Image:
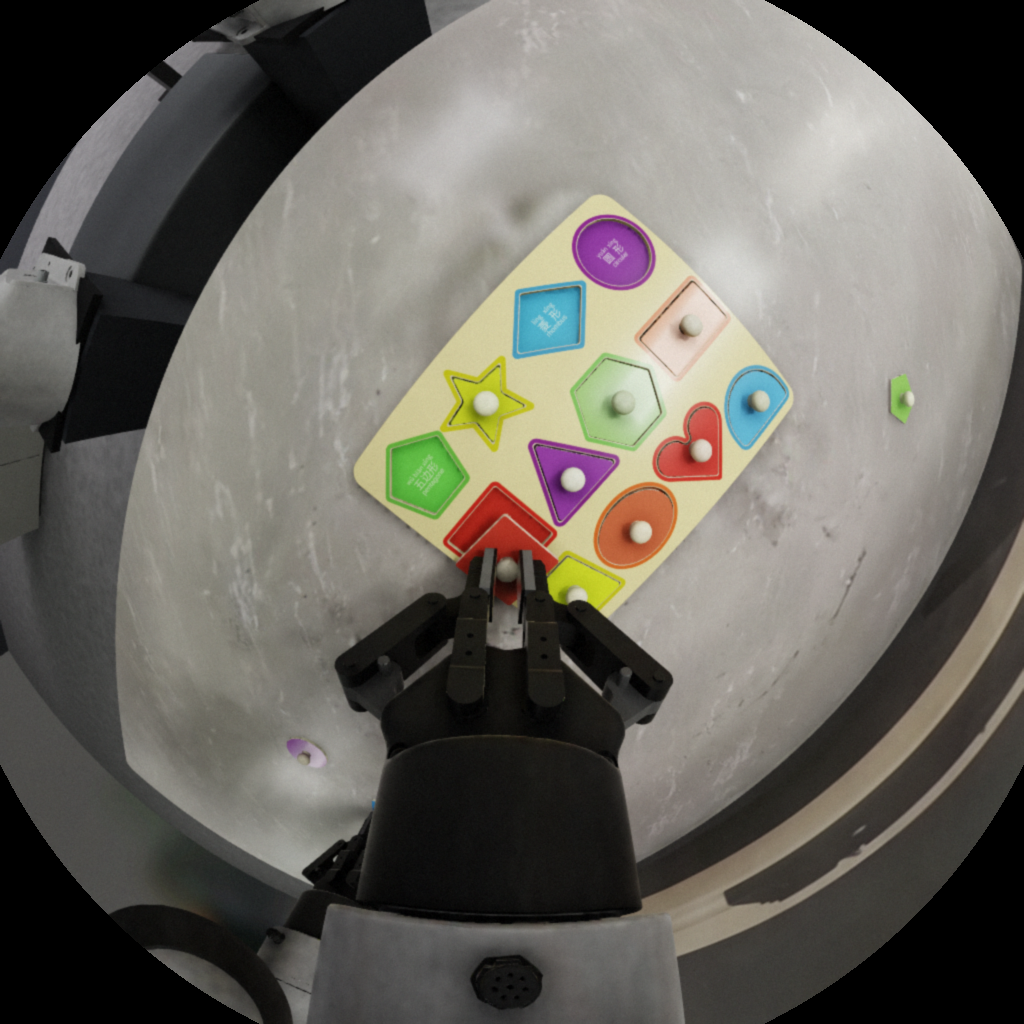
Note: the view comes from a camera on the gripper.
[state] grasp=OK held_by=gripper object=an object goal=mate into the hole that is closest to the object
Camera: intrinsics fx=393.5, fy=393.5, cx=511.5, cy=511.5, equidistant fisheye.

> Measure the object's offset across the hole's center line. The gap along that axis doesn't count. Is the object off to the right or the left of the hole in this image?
The right

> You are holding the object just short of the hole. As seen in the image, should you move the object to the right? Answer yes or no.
No

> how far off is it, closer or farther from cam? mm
farther, 12 mm

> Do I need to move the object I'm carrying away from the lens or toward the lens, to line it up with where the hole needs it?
I need to move it toward the lens.

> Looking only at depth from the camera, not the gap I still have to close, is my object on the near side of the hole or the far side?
It's on the far side.

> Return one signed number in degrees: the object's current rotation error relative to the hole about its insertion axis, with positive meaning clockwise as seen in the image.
2

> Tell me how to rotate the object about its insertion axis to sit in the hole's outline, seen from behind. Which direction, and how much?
Counterclockwise, 2 degrees

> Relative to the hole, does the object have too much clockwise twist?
Yes.

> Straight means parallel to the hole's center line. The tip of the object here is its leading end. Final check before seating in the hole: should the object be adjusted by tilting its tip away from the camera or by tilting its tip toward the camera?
It should be adjusted by tilting its tip 7° away from the camera.
